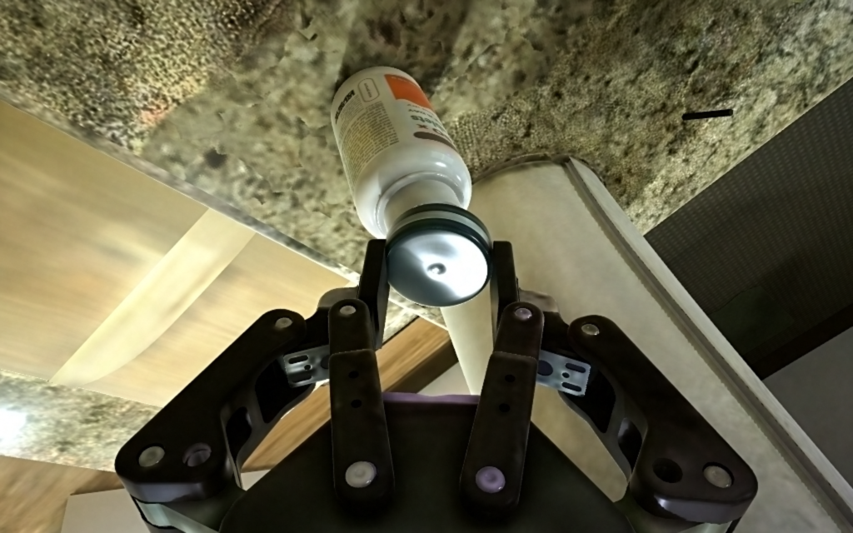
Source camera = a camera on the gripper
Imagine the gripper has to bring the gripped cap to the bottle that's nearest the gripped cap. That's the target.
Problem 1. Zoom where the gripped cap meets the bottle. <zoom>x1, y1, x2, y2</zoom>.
<zoom>360, 160, 510, 310</zoom>
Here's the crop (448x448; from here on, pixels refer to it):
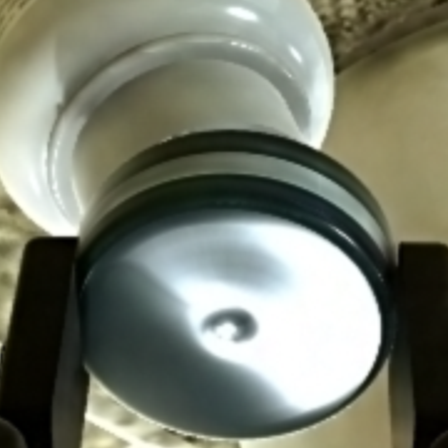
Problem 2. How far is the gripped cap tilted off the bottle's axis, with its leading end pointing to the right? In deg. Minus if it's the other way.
17.4
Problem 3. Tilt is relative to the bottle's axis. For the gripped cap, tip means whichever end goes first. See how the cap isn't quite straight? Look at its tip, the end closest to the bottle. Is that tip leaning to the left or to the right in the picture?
Right
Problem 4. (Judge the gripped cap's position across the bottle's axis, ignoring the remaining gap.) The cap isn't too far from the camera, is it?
No, it isn't.
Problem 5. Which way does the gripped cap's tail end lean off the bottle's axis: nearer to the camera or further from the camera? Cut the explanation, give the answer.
nearer
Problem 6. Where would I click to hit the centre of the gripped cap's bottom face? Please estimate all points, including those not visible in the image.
(235, 259)
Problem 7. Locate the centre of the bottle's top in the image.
(210, 220)
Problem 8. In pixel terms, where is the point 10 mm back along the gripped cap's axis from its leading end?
(231, 311)
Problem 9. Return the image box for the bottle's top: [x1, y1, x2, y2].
[93, 122, 325, 309]
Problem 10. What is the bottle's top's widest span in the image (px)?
241 px
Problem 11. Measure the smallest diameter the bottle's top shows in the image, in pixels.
176 px
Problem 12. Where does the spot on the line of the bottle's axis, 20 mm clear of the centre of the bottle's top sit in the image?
(254, 322)
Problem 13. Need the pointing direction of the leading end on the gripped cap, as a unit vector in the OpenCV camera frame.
[0.07, -0.65, 0.75]
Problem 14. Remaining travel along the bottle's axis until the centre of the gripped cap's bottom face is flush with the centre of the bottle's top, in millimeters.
10.1 mm
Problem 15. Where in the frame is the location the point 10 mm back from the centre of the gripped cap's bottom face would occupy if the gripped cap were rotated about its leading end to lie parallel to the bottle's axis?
(258, 312)
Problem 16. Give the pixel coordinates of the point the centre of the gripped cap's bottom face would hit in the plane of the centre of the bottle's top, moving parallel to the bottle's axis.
(214, 210)
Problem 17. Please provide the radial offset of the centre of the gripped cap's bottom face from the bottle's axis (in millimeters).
1.8 mm
